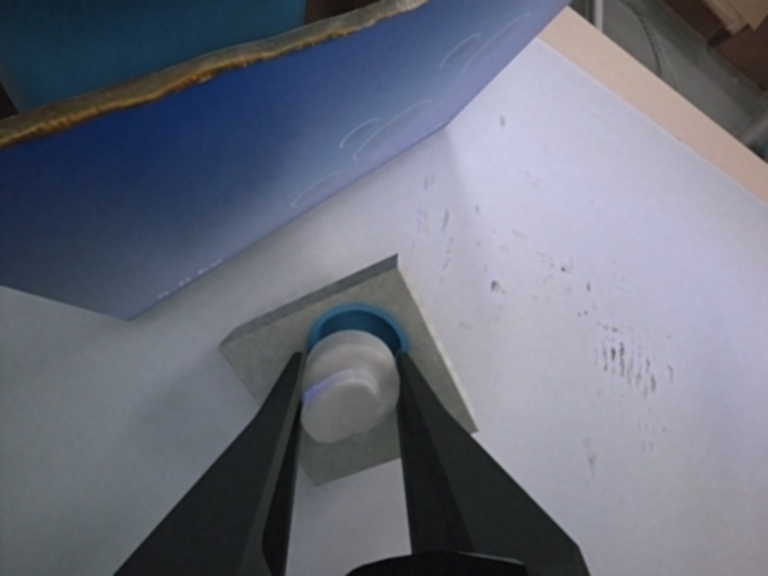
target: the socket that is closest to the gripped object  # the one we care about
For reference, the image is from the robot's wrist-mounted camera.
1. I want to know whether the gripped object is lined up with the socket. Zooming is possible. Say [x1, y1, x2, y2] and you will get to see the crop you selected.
[270, 290, 440, 460]
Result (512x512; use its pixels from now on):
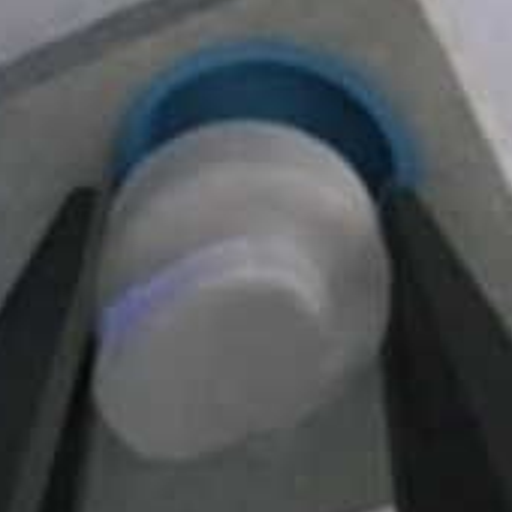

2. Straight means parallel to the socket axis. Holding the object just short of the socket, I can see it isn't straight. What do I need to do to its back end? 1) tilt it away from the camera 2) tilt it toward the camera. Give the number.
1

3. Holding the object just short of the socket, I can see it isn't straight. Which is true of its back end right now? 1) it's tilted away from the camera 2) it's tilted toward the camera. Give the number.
2

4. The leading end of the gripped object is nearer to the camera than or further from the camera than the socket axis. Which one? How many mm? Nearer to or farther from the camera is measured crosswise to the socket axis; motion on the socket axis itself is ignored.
2 mm further

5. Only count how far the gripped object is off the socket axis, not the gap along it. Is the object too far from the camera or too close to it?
Too far from the camera, by 2 mm.

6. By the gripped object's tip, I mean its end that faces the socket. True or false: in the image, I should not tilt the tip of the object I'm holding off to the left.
True

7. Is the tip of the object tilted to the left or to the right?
The tip is tilted to the left.

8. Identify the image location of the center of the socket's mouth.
(263, 183)

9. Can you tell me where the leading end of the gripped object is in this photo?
(242, 248)

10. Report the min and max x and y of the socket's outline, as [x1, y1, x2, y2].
[130, 60, 397, 296]

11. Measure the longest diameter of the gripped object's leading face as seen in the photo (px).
274

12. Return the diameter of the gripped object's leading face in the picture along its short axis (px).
248

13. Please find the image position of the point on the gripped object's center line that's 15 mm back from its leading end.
(245, 310)

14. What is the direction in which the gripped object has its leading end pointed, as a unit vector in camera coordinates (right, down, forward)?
[-0.10, -0.24, 0.97]

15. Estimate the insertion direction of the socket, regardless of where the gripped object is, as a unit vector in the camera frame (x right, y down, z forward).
[0.05, -0.34, 0.94]

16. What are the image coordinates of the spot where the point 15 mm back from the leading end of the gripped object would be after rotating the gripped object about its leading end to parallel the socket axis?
(224, 323)

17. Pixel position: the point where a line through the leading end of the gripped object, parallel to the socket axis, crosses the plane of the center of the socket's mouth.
(255, 195)
